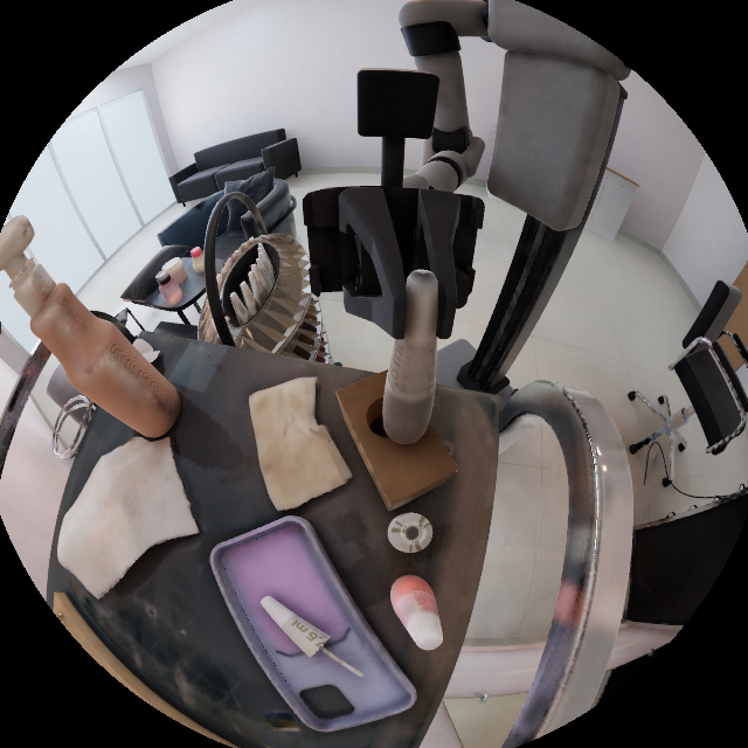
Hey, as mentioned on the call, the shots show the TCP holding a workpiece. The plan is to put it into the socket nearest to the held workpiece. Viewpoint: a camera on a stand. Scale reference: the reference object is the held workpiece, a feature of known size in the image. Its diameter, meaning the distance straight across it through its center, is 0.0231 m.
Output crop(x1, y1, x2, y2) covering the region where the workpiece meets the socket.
crop(290, 250, 530, 490)
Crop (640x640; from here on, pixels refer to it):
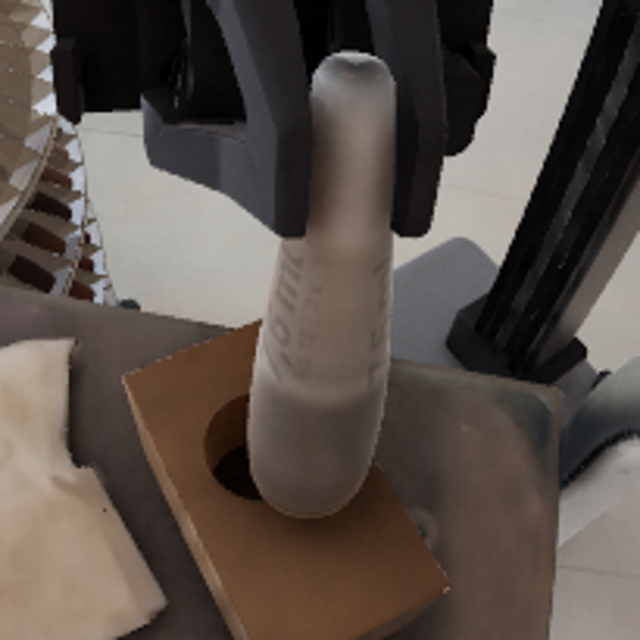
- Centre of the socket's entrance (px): [263, 444]
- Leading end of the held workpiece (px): [306, 473]
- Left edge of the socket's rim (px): [203, 437]
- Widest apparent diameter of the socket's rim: 120 px
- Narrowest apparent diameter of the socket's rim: 108 px
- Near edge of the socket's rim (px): [255, 500]
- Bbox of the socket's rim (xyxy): [203, 392, 323, 500]
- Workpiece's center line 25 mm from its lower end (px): [317, 401]
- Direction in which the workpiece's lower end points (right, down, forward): [0.02, 0.64, 0.77]
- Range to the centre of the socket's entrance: 14.9 cm
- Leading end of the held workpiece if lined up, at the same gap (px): [263, 442]
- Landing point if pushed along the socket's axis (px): [305, 475]

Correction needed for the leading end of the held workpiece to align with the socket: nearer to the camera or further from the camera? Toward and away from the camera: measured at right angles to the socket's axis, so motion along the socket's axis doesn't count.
Further

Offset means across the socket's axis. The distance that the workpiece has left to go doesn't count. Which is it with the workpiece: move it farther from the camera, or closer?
Move it farther from the camera, 6 mm.

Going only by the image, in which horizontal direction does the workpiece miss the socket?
Rightward

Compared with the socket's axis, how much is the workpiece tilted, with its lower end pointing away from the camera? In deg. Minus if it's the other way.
-7
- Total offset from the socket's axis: 11 mm
